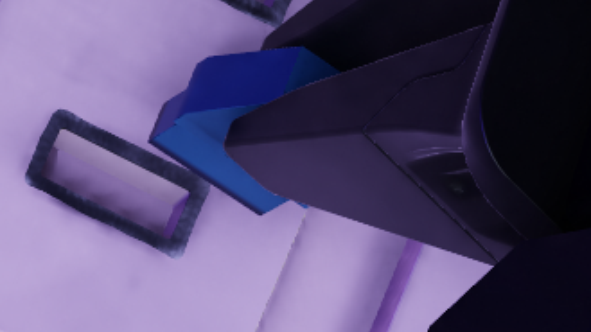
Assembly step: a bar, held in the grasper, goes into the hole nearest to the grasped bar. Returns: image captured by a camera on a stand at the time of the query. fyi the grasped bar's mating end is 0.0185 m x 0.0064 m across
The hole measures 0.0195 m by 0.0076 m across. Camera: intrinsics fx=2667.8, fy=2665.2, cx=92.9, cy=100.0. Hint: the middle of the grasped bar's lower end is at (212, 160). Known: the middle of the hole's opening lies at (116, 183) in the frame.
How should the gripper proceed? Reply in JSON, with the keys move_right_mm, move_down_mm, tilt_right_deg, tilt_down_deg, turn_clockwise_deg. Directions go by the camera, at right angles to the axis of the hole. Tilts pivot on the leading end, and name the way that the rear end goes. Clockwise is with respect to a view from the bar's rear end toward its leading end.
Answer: {"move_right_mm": -11.0, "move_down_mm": 1.9, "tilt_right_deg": -16, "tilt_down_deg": 6, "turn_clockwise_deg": -1}
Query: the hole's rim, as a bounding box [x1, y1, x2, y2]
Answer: [38, 125, 192, 241]
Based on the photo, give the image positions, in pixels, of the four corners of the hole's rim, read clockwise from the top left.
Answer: (61, 125), (192, 190), (170, 241), (38, 175)
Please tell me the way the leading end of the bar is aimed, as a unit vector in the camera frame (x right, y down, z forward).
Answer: [-0.49, 0.33, 0.81]
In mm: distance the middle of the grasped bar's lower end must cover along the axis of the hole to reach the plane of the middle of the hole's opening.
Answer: 8 mm
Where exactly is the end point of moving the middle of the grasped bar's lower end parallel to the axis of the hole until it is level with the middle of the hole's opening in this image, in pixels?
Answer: (196, 173)
